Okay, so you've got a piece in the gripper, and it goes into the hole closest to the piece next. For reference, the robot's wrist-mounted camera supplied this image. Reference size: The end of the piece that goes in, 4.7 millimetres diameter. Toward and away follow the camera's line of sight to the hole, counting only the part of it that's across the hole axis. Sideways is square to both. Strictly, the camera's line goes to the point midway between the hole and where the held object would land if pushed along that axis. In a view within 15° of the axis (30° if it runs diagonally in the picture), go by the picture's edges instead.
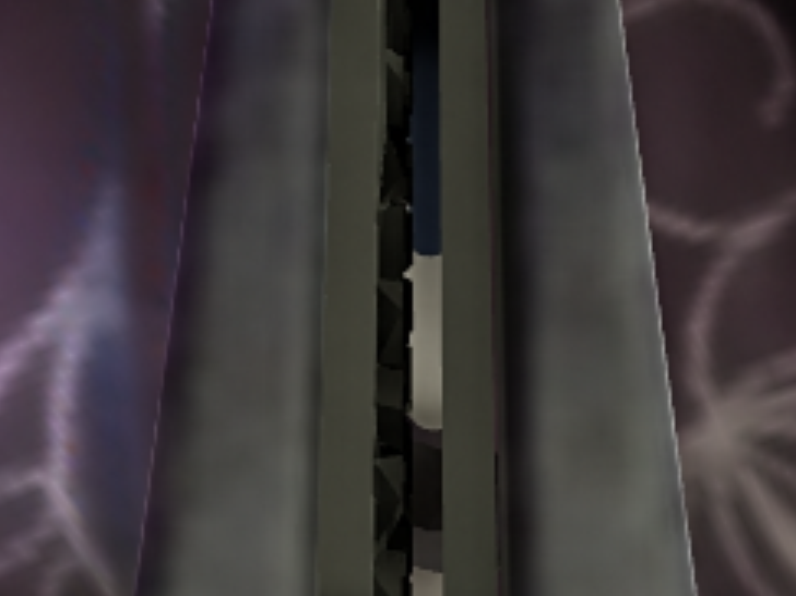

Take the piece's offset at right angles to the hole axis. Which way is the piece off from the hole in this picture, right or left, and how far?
Left, 1.4 mm

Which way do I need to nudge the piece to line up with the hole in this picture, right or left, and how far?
Right, 1.4 mm

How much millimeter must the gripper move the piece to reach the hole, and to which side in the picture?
1.4 mm to the right

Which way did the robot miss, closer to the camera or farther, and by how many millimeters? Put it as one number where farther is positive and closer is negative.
+3.4 mm

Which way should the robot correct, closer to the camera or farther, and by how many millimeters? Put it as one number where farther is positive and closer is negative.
-3.4 mm

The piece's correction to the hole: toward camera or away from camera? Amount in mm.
Toward camera, 3.4 mm.

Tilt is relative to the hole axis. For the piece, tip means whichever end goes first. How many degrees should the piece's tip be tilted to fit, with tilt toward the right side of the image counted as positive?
-20°

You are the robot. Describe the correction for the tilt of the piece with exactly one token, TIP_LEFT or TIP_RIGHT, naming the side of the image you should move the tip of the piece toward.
TIP_LEFT

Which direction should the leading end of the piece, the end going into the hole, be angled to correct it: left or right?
left
